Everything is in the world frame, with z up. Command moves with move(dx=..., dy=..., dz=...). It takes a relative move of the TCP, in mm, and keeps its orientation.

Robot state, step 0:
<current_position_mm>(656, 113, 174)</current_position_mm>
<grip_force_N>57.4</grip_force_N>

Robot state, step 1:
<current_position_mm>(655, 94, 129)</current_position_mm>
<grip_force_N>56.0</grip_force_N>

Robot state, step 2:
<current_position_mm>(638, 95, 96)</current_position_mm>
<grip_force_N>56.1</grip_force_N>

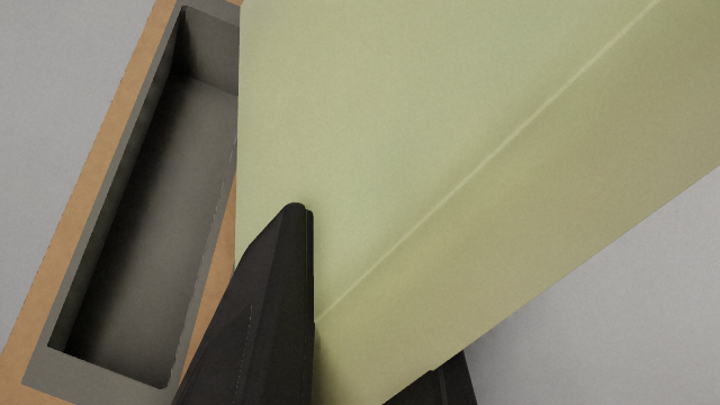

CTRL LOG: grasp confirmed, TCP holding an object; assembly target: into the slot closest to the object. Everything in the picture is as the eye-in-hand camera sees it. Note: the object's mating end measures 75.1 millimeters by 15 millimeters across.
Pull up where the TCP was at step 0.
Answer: (656, 113, 174)

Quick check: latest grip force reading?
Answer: 56.1 N
